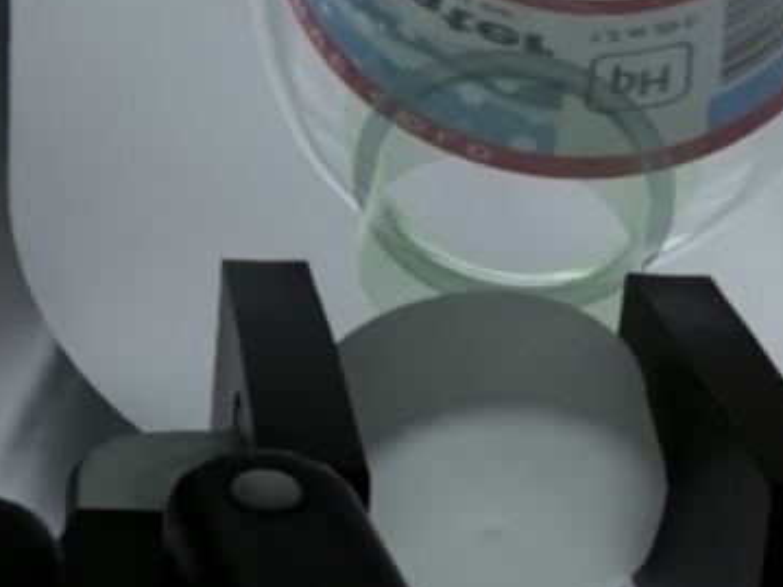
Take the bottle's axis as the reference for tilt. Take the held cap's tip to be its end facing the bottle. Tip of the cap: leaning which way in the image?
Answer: Left
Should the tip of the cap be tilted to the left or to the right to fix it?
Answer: The tip should be tilted to the right.
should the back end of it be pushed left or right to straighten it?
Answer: left
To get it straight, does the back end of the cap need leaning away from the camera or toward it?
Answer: Toward the camera
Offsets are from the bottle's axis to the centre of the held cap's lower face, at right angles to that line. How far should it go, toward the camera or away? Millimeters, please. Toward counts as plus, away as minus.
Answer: +2.2 mm
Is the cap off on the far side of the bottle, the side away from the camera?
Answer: Yes
